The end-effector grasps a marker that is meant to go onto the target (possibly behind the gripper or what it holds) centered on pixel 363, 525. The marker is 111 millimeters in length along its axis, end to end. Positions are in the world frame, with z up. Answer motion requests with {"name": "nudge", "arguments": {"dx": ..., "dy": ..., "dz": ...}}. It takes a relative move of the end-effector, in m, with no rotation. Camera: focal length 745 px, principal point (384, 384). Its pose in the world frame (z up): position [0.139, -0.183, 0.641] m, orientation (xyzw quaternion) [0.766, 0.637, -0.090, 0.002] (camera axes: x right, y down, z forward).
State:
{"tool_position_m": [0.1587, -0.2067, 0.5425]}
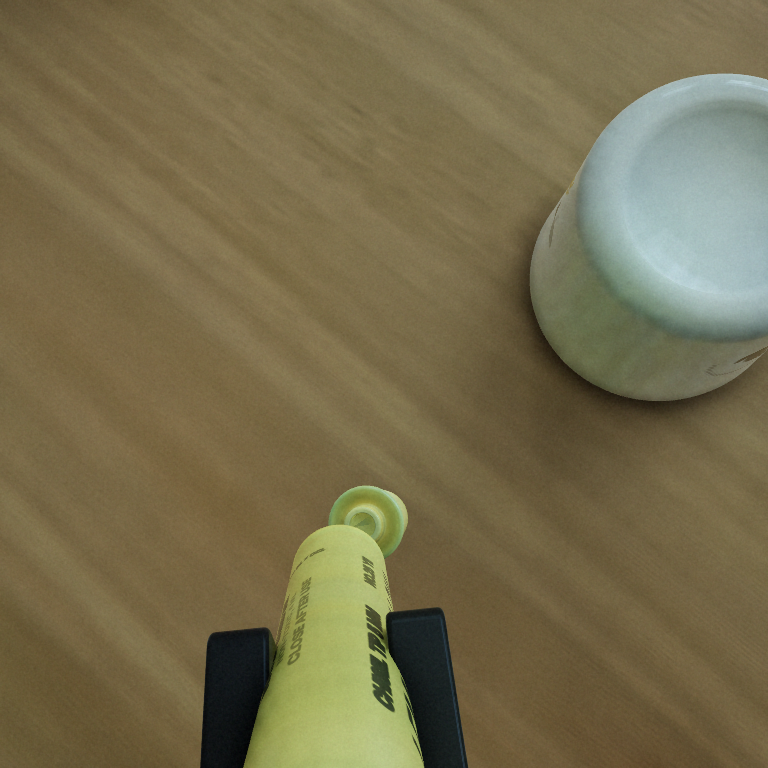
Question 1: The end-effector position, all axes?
[0.1587, -0.2067, 0.5425]

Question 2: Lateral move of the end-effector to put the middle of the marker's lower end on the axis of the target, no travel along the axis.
{"name": "nudge", "arguments": {"dx": -0.0063, "dy": 0.0011, "dz": 0.0000}}
